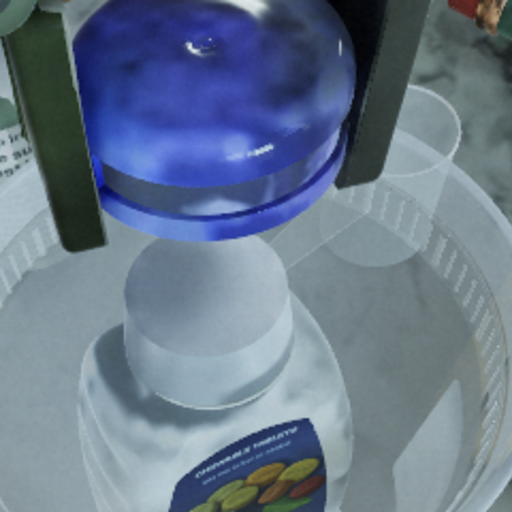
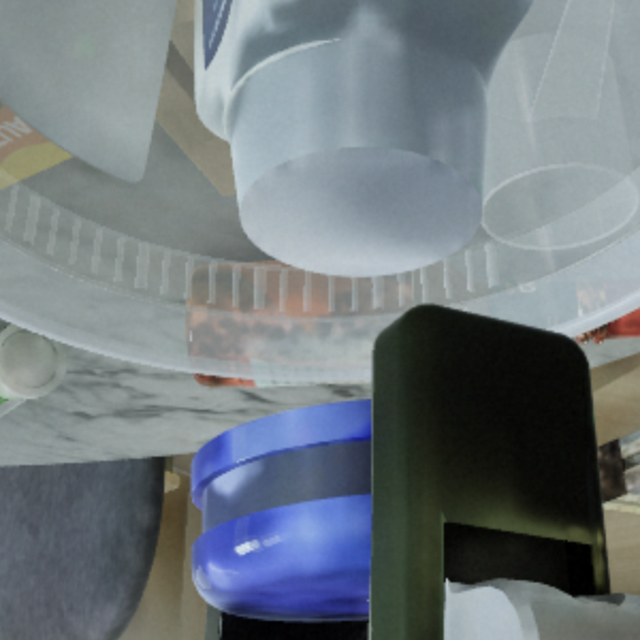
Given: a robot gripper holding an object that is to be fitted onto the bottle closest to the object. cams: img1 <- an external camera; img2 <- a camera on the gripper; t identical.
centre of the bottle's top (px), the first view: (205, 287)
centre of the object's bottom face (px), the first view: (209, 144)
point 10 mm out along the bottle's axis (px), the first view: (203, 249)
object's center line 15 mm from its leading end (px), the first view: (206, 44)
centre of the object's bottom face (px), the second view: (371, 456)
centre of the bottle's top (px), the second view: (362, 218)
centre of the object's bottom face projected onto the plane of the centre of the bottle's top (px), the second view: (365, 230)
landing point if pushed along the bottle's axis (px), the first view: (214, 277)
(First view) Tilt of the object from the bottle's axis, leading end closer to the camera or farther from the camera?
closer
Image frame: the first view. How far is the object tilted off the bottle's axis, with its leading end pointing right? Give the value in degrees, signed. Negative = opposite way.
0
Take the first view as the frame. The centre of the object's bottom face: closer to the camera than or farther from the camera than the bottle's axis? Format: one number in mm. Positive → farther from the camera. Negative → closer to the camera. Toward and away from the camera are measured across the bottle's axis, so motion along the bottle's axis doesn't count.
2.1
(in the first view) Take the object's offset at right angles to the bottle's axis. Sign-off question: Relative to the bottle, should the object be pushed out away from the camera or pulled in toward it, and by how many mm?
In toward the camera, 2.1 mm
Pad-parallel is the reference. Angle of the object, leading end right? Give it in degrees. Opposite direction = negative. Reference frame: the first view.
1
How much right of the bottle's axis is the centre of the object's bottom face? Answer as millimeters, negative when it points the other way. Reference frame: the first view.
1.8
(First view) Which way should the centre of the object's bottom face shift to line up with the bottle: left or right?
left
